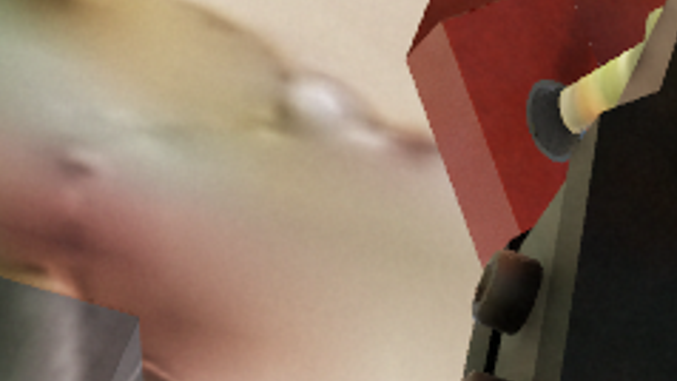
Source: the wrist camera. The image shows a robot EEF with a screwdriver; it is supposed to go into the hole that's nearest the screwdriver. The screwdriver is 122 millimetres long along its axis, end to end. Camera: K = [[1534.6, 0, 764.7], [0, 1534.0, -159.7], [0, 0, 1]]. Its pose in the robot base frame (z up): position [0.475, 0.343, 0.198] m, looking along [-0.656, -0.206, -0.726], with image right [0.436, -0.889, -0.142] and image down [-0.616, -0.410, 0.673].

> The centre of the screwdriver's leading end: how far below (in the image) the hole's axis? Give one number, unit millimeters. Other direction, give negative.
-1.1
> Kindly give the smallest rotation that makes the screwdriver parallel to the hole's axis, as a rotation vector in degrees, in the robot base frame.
[0, -1, 0]
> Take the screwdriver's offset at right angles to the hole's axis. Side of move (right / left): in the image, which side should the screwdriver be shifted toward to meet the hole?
Left
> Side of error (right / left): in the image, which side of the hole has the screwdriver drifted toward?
Right
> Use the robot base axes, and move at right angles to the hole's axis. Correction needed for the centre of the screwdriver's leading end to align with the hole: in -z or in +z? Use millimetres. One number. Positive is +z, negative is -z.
1.5
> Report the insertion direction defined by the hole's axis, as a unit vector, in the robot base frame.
[-0.90, 0.00, -0.45]
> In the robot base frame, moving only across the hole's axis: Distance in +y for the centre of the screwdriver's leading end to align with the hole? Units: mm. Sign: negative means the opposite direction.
1.4
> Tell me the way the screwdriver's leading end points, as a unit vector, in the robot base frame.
[-0.90, 0.00, -0.43]
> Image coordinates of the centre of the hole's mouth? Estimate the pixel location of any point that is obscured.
[556, 119]
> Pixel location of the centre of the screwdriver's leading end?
[571, 111]
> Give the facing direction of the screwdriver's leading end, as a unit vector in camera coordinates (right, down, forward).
[-0.34, 0.27, 0.90]
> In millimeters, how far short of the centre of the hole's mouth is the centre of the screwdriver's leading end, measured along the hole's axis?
Can't tell exactly when looking along the axis: about 0 to 13 mm. A look from the side would help.
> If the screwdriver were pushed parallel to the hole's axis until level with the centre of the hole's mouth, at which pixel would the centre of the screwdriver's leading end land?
[569, 112]
